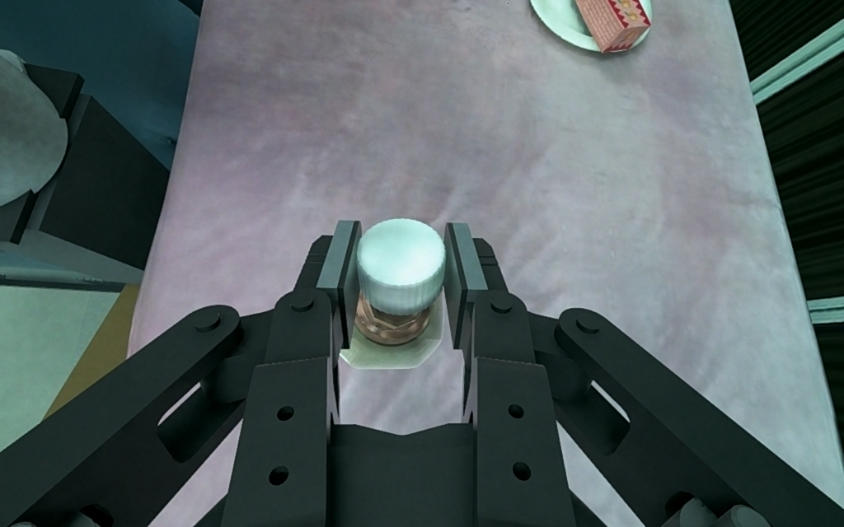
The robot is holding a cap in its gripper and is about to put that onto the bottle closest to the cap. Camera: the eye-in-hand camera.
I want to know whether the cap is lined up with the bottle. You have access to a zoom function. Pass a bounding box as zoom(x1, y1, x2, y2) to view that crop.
zoom(350, 220, 500, 370)
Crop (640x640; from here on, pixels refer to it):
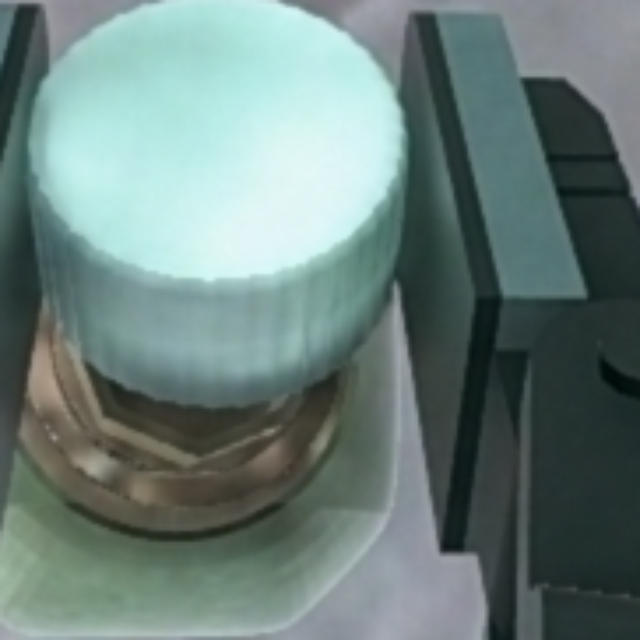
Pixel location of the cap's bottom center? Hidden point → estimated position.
x=219, y=254
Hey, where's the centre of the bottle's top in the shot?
x=200, y=323
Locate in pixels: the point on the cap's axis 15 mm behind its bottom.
x=216, y=134
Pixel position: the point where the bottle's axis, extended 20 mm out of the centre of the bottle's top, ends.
x=227, y=283
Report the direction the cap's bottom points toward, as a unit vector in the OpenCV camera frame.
[-0.03, 0.62, 0.79]
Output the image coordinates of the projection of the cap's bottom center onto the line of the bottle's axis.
x=218, y=295
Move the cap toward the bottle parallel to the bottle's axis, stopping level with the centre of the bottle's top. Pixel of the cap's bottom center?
x=201, y=285
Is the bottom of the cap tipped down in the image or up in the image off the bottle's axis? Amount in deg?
down, 24 degrees
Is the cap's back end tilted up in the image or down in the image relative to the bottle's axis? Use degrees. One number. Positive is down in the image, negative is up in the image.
-24
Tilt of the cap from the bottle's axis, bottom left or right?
right
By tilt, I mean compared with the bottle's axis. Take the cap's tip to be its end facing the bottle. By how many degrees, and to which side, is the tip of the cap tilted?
7° to the right
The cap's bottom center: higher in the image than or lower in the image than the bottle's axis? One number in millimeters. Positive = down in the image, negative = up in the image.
-3
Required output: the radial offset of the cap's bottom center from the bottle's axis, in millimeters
3 mm
